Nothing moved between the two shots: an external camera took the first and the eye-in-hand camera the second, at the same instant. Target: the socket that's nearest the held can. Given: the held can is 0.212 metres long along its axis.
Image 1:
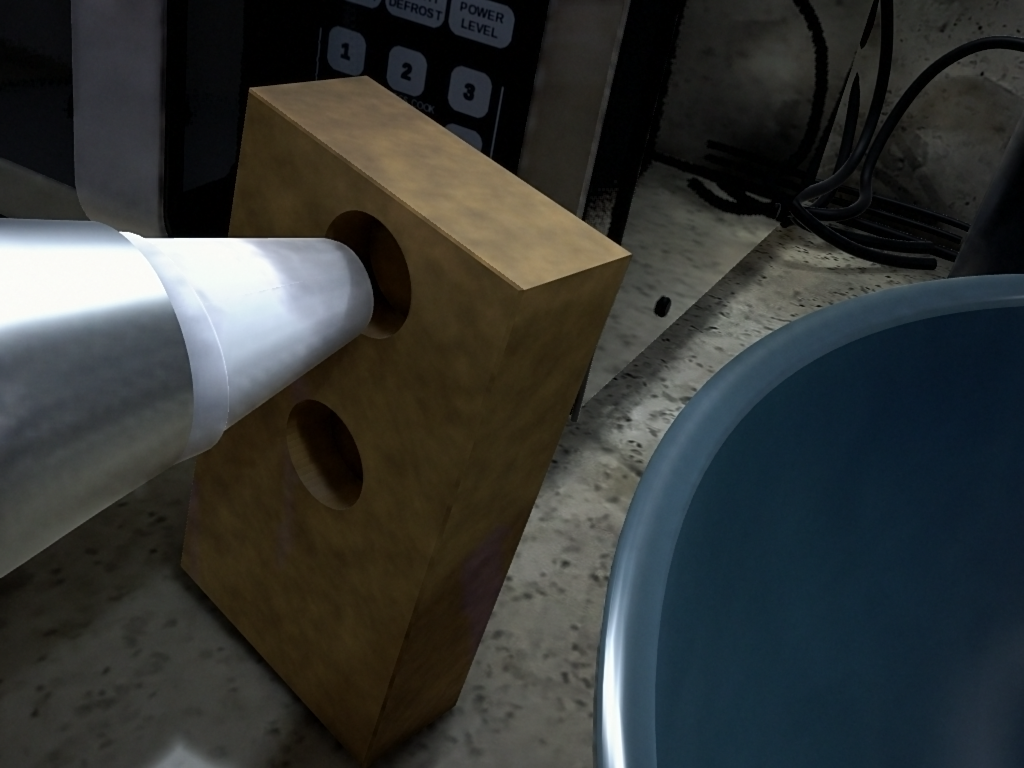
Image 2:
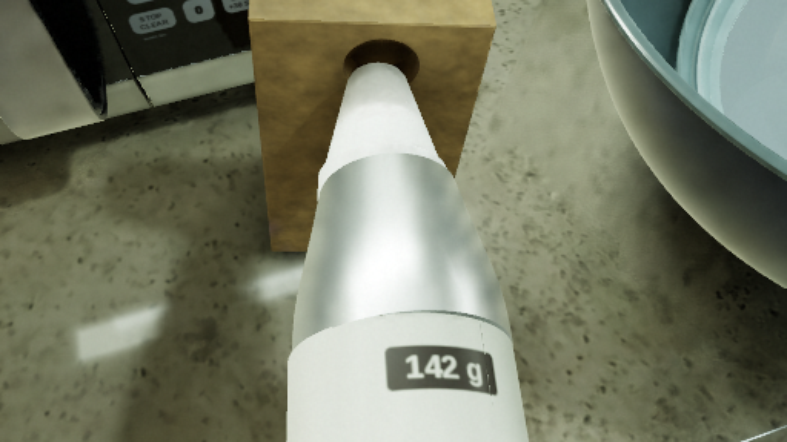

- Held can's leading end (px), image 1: [348, 286]
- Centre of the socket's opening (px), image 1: [365, 275]
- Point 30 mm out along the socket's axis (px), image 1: [221, 314]
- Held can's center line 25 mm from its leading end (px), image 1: [229, 320]
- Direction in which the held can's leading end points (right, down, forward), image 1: [0.66, -0.28, 0.70]
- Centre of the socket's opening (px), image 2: [381, 67]
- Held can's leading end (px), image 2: [376, 78]
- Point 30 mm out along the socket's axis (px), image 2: [387, 143]
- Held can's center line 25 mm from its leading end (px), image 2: [381, 141]
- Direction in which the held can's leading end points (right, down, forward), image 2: [-0.07, -0.84, 0.54]
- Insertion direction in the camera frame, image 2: [-0.07, -0.84, 0.54]
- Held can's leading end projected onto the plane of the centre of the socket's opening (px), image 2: [376, 73]
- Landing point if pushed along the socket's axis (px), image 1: [357, 284]
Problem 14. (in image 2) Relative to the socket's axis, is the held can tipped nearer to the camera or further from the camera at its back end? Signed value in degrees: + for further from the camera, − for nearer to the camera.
0
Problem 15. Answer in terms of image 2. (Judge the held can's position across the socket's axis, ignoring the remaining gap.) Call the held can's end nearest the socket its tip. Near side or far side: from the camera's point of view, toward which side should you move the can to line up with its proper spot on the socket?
Near side
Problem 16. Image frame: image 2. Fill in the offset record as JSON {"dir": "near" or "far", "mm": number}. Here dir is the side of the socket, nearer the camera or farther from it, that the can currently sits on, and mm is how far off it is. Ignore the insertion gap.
{"dir": "far", "mm": 3}
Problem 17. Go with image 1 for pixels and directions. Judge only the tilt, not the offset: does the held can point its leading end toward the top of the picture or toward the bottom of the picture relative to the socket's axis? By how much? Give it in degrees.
0 deg
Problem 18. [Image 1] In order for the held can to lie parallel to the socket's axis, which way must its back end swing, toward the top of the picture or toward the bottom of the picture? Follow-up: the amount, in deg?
0 deg
